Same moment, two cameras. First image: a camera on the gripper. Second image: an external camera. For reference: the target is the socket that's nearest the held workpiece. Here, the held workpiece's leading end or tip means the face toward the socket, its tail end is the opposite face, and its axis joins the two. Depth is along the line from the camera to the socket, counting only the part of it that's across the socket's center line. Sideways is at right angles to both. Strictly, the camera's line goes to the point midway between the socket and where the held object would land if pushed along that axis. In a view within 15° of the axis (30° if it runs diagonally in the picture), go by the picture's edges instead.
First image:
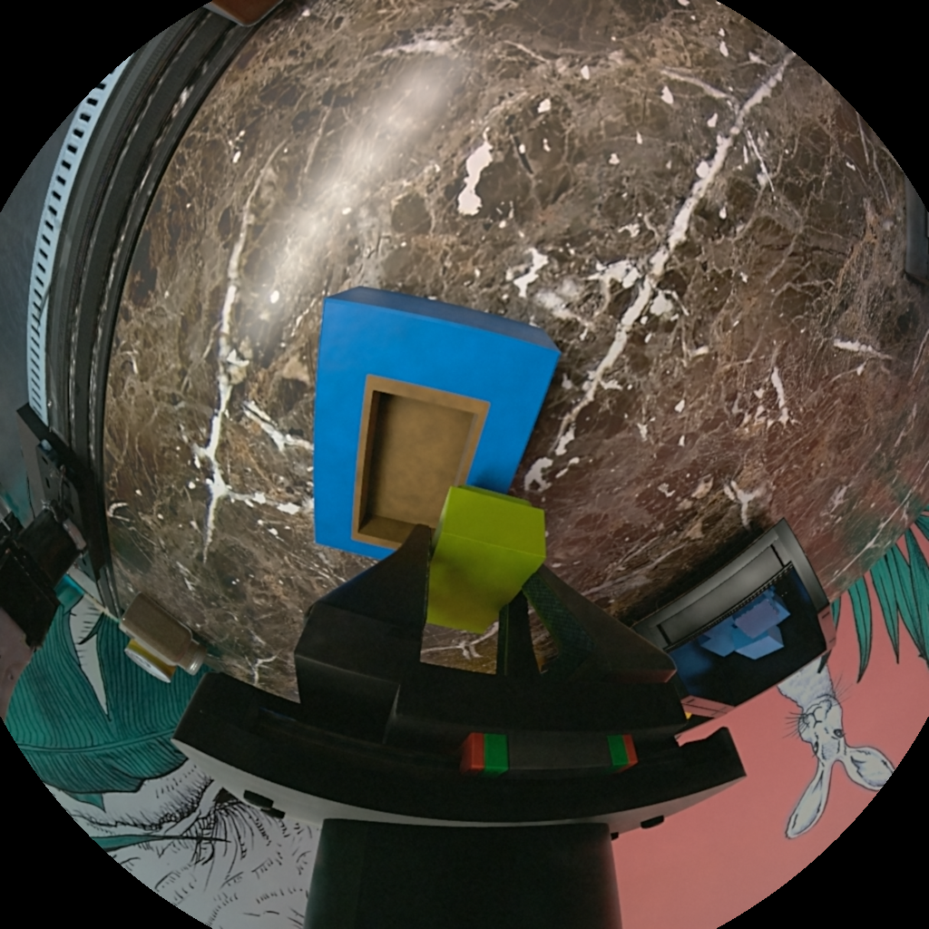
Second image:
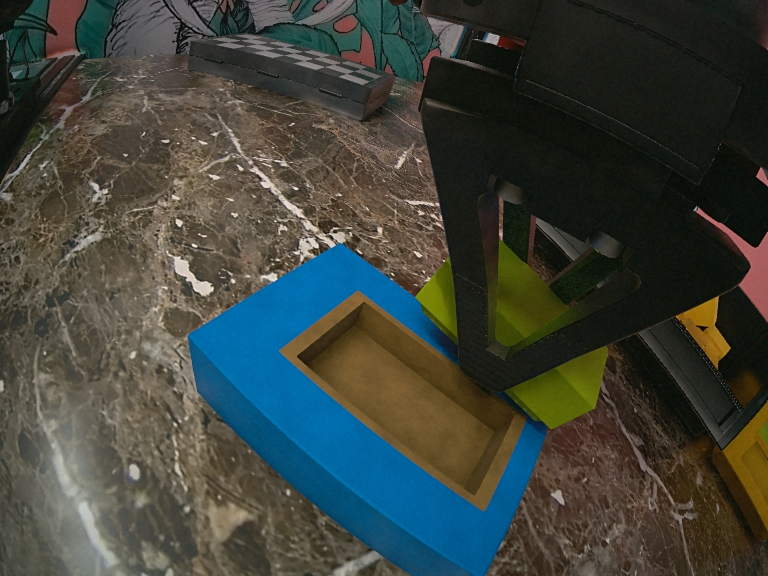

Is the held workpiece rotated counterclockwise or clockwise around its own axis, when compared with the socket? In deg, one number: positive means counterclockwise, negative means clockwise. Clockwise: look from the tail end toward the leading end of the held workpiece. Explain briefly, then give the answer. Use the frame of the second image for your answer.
Across its leading end, its midline runs from (435, 289) to (549, 400)
Matched to the socket, that would run from (434, 290) to (549, 398)
So it's rolled about 1° clockwise
Answer: -1
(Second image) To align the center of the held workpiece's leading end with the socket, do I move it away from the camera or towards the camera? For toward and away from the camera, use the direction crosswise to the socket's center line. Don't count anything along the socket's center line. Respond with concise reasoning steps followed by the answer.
The second image: leading end at (494, 346), socket at (414, 390)
The first image: leading end at (473, 541), socket at (408, 482)
Let g be the gap along the axis, d the offset away from the second image's camera, and s the offset to the right in the second image
s ≈ 11.4 mm
In the second image it looks 29.3 mm out along the axis: 0.61 g + 0.79 d - 0.06 s = 29.3
In the first image it looks 29.8 mm across the axis (right is positive): 1.0 d - 0.01 s = 29.8
Solving: g = 10.4 mm, d = 29.9 mm
Answer: Towards
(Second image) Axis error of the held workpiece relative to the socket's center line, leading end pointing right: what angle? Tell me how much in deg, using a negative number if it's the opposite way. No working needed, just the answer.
-9
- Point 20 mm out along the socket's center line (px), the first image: (399, 516)
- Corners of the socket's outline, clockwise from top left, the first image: (372, 389), (478, 414), (437, 551), (357, 533)
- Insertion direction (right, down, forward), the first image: [0.04, -0.55, 0.84]
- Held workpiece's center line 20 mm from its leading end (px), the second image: (532, 316)
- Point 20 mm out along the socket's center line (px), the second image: (440, 355)
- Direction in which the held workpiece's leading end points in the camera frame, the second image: [-0.41, 0.57, 0.71]
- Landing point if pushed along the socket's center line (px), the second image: (480, 362)
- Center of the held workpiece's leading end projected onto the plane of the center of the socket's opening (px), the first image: (473, 523)
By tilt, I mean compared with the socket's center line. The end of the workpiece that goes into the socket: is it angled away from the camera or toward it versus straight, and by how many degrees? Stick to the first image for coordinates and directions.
Toward the camera, 8°
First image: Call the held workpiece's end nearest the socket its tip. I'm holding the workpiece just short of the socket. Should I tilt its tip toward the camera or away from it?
Away from the camera.
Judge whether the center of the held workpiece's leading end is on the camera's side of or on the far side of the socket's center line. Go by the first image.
Far side
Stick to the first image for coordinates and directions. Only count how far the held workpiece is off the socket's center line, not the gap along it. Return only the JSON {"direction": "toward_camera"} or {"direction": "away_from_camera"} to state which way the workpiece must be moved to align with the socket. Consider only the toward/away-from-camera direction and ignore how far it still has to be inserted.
{"direction": "toward_camera"}
